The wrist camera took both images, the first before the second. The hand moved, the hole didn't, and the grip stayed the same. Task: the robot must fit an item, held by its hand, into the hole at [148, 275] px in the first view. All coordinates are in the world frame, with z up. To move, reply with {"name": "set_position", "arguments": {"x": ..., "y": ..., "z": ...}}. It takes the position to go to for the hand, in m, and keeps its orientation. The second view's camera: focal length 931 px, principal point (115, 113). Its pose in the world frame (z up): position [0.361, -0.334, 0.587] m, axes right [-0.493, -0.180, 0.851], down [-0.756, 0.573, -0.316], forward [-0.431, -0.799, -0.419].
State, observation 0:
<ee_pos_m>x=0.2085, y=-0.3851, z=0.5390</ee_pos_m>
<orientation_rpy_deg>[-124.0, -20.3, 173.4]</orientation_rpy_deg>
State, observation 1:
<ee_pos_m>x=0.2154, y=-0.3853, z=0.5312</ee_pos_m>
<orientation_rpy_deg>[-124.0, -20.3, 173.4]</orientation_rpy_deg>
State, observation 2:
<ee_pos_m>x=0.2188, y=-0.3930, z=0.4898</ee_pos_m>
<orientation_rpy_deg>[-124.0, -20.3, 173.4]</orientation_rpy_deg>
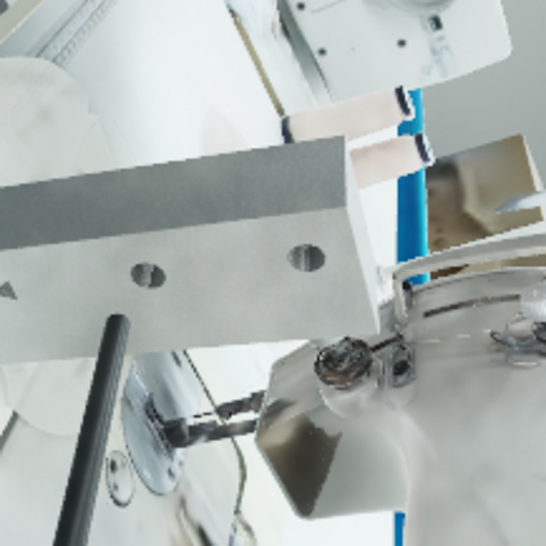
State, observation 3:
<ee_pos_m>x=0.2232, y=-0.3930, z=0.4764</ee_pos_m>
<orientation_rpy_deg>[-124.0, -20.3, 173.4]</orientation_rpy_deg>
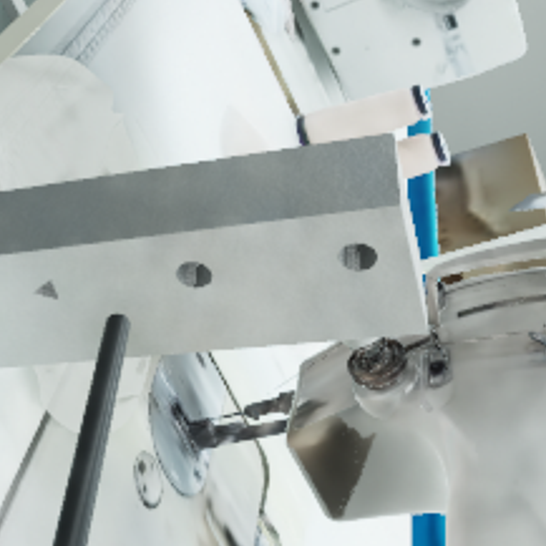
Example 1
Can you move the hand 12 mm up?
{"name": "set_position", "arguments": {"x": 0.2232, "y": -0.3930, "z": 0.4884}}
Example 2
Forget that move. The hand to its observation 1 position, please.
{"name": "set_position", "arguments": {"x": 0.2154, "y": -0.3853, "z": 0.5312}}
